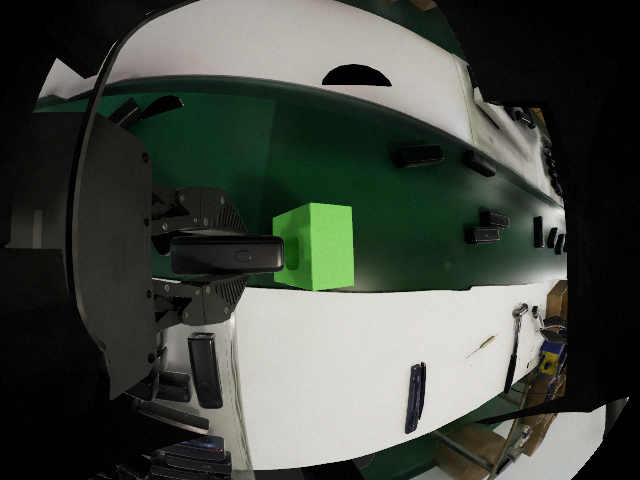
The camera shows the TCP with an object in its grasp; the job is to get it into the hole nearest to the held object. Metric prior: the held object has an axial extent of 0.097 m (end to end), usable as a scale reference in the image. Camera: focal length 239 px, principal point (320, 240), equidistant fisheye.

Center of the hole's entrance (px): (291, 252)
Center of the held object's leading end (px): (281, 252)
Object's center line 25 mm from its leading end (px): (254, 253)
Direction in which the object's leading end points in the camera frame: [0.92, -0.01, 0.39]
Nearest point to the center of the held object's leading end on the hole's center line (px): (275, 253)

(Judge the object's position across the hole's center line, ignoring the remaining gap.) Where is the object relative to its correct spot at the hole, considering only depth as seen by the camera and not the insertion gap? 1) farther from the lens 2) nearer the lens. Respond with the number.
2

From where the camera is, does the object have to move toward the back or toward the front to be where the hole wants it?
back

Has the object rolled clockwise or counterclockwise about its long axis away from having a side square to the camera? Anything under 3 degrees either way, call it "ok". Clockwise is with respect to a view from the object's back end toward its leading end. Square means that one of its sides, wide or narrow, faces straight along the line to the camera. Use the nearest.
Clockwise

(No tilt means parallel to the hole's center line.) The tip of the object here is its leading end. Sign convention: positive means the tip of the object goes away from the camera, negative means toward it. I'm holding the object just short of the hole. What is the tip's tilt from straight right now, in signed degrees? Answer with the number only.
-9

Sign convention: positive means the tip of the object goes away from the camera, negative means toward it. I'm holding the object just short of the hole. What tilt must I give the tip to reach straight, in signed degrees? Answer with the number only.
9

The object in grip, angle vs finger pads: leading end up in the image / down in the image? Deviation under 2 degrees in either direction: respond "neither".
neither
